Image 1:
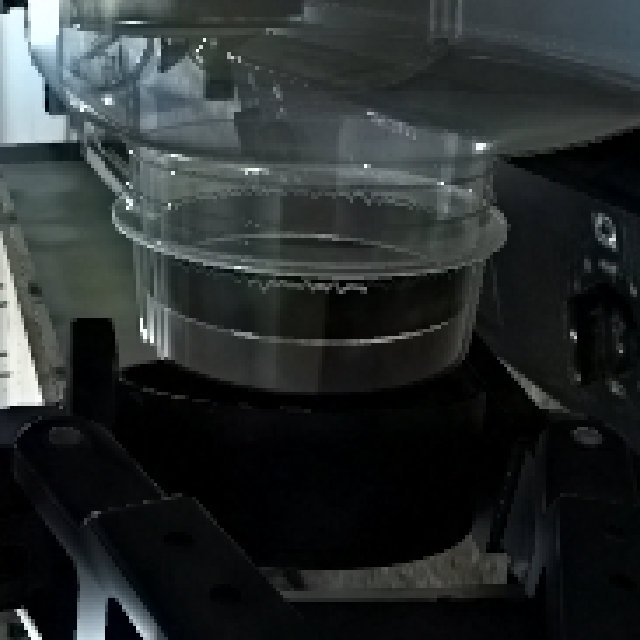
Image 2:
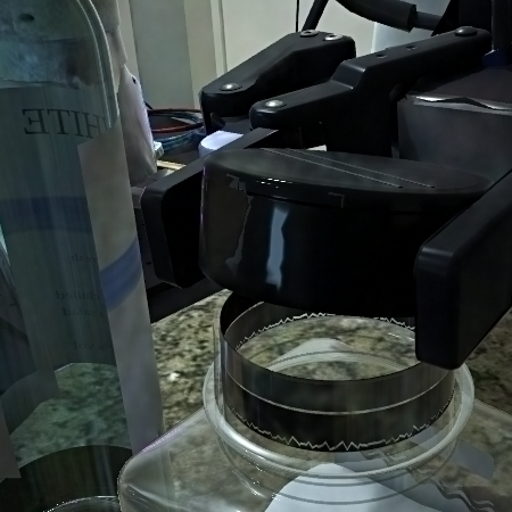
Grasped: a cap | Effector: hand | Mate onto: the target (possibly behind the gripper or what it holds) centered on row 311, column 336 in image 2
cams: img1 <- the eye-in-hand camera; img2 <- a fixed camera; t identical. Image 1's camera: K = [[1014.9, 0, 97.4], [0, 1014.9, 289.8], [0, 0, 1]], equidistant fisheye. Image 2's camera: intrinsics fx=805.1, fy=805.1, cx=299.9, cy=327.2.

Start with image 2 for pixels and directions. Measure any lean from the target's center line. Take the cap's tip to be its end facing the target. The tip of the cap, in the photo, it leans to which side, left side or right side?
left

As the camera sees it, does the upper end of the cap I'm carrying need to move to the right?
No

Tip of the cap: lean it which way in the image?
Right

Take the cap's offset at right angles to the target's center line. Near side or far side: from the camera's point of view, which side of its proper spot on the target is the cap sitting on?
Far side

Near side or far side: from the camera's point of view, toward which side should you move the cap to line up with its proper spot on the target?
Near side

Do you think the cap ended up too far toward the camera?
No

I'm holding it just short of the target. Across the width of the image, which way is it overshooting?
To the right.

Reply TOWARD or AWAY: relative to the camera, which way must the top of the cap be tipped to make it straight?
TOWARD
